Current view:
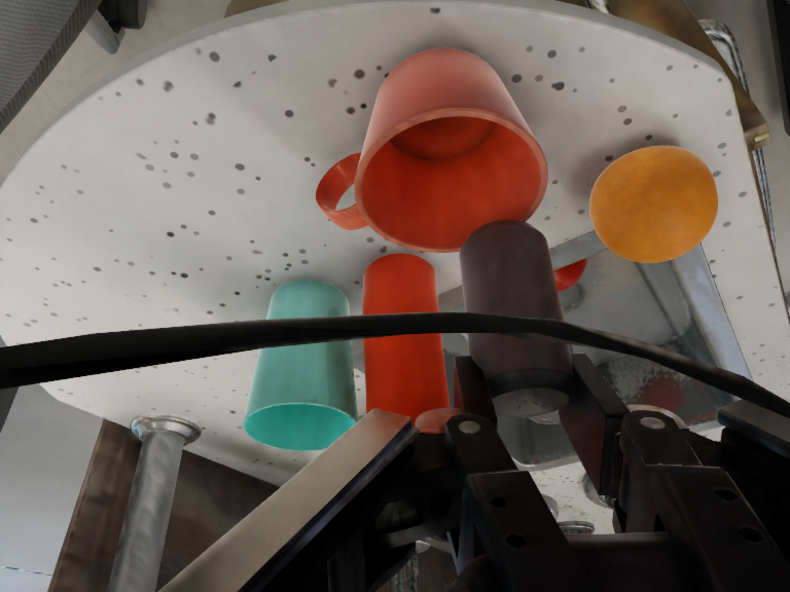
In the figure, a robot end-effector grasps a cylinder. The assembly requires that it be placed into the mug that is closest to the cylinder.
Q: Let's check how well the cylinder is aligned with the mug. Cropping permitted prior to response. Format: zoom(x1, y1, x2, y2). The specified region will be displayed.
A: zoom(230, 0, 720, 490)
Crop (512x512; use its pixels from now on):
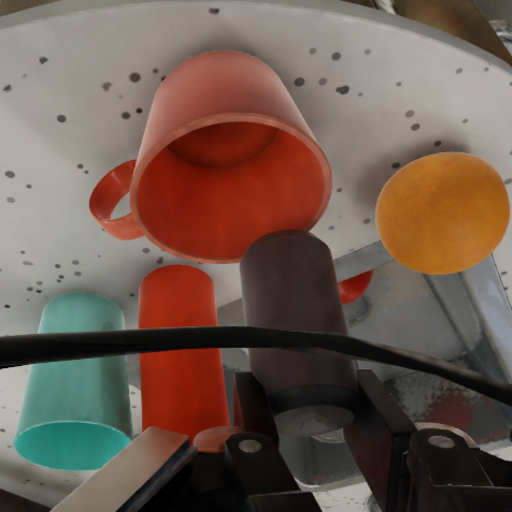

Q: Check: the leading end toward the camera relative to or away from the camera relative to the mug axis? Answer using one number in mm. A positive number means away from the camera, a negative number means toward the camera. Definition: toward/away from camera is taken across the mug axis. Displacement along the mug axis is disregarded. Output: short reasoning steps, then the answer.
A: Leading end at [283, 252], mug at [230, 199]
Gap along the axis ≈ 6.7 mm
Pushed straight in, it lands at [280, 236]
Its miss has a component of 45.4 px away from the camera
Scale that way ≈ 2.36 px/mm
Offset = 45.4 / 2.36 = 19.2 mm
=> 19.2

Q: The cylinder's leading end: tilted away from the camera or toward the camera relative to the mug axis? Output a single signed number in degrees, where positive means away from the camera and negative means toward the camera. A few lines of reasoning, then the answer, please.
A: If it were straight, the cylinder would be seen about 49° from end-on
It's seen about 54° from end-on
Its rear end leans 54 - 49 = 5° away from the camera, so its leading end points toward the camera
=> -5

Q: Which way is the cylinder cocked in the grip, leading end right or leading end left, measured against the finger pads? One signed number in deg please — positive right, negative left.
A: -1
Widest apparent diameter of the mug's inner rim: 188 px
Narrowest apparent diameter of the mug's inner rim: 137 px
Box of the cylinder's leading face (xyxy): [242, 226, 324, 275]
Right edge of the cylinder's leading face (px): [324, 246]
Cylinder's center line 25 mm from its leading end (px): [294, 323]
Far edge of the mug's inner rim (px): [241, 259]
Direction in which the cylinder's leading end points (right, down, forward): [-0.03, -0.85, 0.52]
